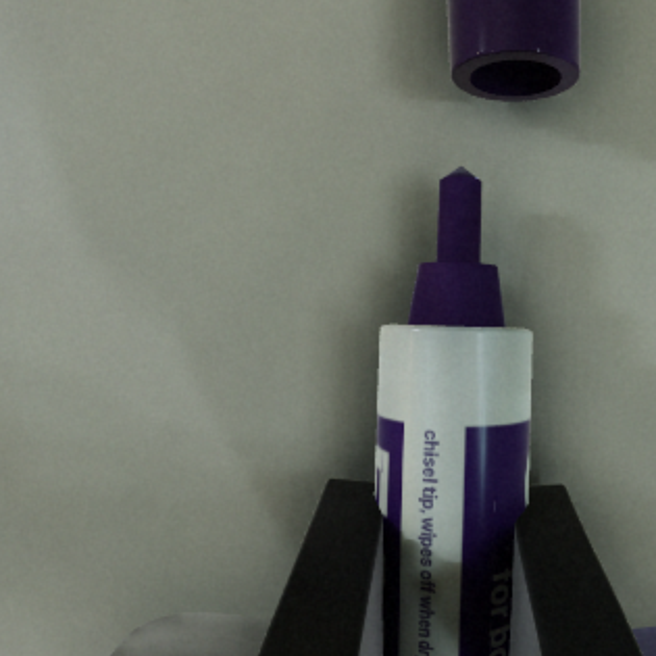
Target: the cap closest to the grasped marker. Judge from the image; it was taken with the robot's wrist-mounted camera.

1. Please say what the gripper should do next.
Move the grasped marker 7 mm to the right. Then slide it straight in.
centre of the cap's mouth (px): (515, 79)
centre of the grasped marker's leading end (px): (461, 165)
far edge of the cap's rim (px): (514, 96)
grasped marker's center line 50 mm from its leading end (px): (448, 586)
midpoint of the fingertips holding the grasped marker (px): (449, 558)
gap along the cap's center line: 10 mm
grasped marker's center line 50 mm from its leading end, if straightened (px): (455, 583)
